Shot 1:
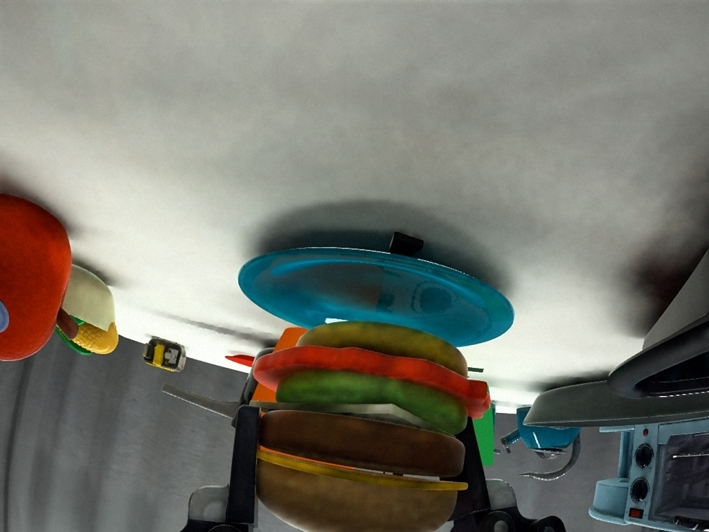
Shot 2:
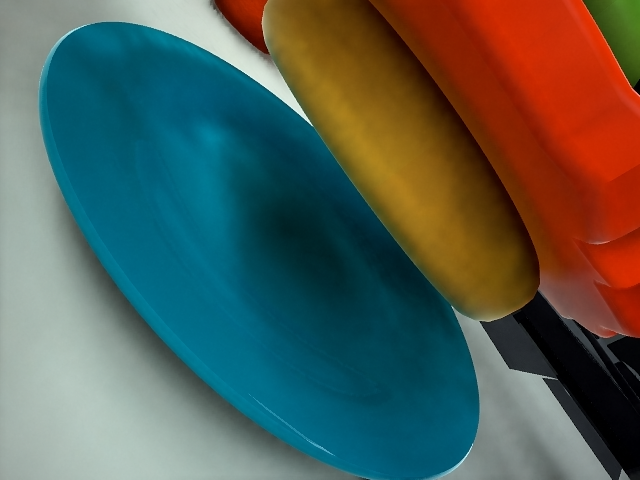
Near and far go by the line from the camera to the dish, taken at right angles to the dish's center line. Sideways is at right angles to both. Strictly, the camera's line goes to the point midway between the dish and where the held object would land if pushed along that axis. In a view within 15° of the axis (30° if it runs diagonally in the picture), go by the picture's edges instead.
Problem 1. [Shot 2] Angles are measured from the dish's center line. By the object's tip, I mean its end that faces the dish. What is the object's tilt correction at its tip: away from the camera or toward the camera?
The tip needs 6° away from the camera.
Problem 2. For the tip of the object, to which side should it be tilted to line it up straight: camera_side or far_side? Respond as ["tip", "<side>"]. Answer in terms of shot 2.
["tip", "far_side"]
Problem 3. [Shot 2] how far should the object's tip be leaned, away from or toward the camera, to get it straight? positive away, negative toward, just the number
+6°
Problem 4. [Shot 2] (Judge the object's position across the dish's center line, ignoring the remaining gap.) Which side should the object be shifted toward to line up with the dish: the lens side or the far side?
the far side
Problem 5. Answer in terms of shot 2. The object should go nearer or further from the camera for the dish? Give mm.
Further, 6.3 mm.
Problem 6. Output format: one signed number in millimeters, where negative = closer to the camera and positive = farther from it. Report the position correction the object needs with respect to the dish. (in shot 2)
6.3
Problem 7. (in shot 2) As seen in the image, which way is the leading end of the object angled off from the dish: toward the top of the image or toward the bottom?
top
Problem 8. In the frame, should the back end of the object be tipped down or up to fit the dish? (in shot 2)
up
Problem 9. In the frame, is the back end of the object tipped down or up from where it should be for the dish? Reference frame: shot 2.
down
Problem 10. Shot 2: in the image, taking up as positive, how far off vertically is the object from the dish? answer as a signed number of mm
-1.2 mm
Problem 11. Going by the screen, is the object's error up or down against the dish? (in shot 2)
The error is down on the screen.
